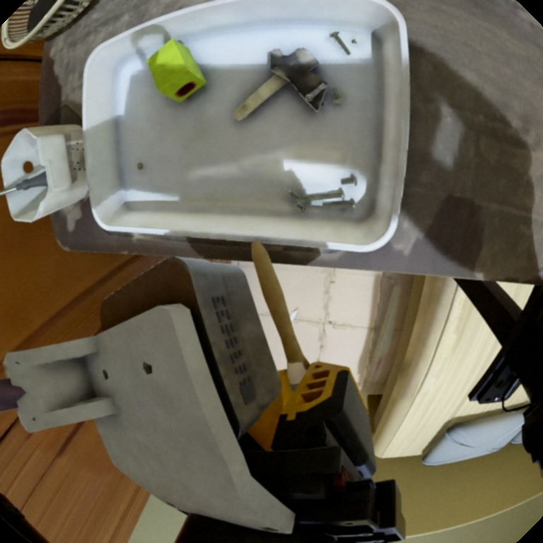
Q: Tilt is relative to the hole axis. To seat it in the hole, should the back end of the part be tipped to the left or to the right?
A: right

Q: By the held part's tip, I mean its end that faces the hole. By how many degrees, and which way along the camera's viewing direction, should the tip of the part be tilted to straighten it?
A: 15.1° toward the camera

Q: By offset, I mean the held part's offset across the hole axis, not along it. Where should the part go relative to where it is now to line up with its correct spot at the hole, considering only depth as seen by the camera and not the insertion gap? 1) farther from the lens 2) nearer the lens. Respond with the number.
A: 2

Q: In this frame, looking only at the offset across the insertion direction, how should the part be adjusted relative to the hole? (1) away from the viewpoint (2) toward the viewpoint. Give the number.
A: 2

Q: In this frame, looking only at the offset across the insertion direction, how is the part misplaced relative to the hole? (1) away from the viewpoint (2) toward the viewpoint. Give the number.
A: 1
